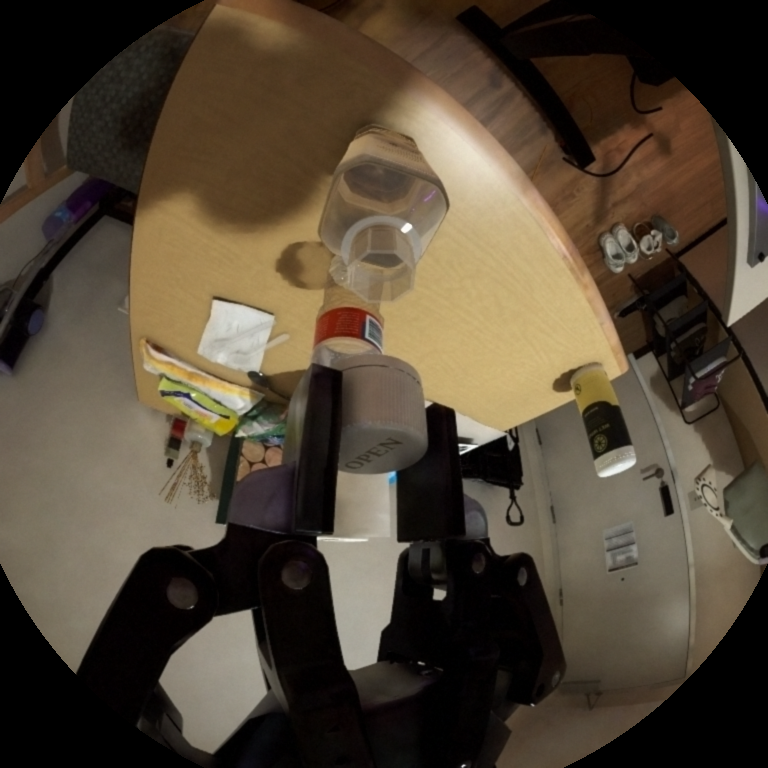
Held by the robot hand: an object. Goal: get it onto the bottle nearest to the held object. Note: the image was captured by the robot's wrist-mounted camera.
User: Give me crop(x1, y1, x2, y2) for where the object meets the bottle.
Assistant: crop(160, 170, 540, 550)
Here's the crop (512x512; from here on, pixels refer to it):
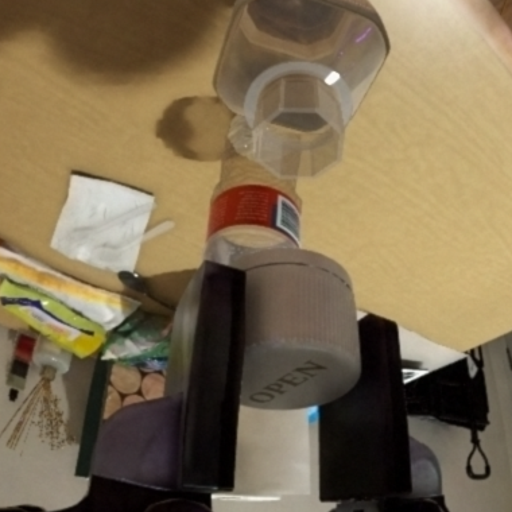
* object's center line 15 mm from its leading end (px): (284, 356)
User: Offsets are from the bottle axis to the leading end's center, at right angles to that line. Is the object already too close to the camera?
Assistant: No
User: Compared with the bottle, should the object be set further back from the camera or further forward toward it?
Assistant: Further forward
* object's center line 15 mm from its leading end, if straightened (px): (281, 359)
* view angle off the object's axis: 52°
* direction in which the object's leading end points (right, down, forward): [-0.06, -0.78, 0.63]
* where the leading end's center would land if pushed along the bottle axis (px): (285, 176)
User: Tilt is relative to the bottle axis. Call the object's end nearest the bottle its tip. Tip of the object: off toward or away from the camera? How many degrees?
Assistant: Away, 6°
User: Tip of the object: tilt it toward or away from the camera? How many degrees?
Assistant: Toward, 6°
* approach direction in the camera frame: [-0.01, -0.84, 0.55]
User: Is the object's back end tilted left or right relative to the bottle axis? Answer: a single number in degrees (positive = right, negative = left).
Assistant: 3
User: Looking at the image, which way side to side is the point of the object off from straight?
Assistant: Left
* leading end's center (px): (282, 296)
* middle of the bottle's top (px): (298, 146)
